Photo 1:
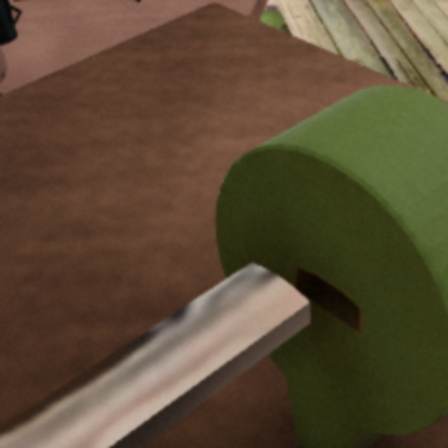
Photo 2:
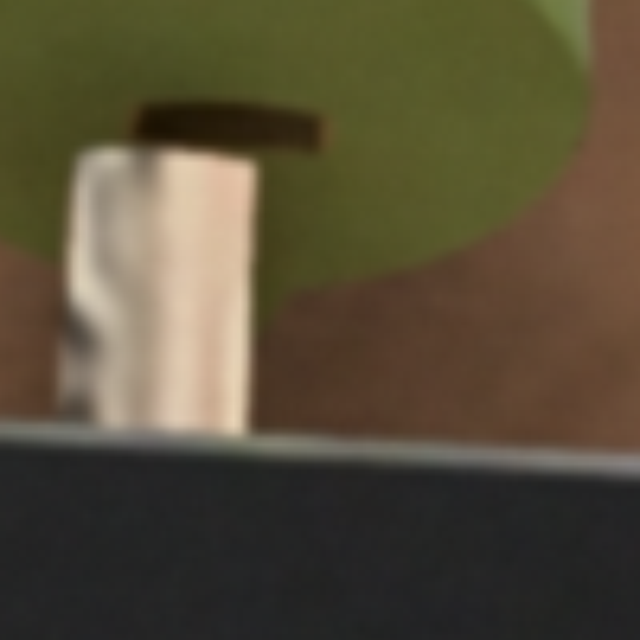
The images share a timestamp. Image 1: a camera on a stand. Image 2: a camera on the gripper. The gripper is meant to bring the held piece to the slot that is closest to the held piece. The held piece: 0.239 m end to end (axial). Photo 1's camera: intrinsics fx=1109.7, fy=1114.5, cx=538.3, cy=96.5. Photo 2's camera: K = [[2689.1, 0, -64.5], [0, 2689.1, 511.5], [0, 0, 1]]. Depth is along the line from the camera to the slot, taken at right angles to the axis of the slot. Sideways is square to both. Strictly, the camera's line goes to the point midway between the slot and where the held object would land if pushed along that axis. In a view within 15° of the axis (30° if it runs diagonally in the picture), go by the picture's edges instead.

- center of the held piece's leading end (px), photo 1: [280, 289]
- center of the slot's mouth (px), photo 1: [327, 296]
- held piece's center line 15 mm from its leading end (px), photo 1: [202, 343]
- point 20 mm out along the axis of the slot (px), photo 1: [228, 369]
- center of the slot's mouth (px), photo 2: [230, 124]
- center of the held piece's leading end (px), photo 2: [164, 169]
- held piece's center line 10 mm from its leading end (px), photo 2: [158, 294]
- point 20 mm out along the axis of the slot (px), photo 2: [223, 370]
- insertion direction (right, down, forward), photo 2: [0.07, -0.91, 0.41]
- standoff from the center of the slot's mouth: 5.4 mm
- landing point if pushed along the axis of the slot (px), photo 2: [167, 103]
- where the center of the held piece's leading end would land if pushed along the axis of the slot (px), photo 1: [305, 271]

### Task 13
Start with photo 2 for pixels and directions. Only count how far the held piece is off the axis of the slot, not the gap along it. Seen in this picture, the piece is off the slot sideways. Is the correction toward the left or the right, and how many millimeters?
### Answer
Toward the right, 4.6 mm

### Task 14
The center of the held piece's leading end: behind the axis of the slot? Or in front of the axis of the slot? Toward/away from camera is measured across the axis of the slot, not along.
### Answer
in front
